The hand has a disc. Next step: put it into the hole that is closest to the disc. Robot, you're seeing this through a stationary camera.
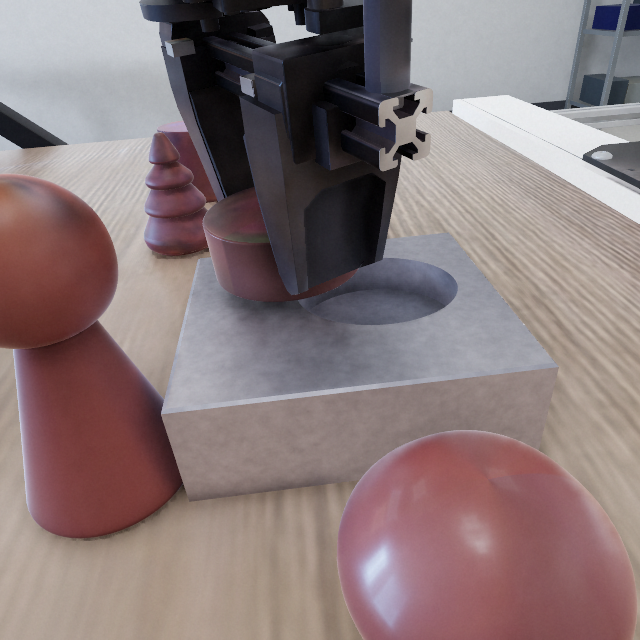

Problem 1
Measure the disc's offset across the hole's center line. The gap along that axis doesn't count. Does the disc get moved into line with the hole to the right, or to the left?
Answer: right
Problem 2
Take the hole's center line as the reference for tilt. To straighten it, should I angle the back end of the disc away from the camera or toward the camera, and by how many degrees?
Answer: Away from the camera, 7 degrees
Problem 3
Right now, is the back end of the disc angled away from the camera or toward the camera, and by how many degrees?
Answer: Toward the camera, 7 degrees
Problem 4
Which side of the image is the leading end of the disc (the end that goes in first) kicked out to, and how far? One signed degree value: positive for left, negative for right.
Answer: -2°
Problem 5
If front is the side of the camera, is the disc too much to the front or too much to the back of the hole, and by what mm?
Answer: Too much to the back, 8.3 mm.
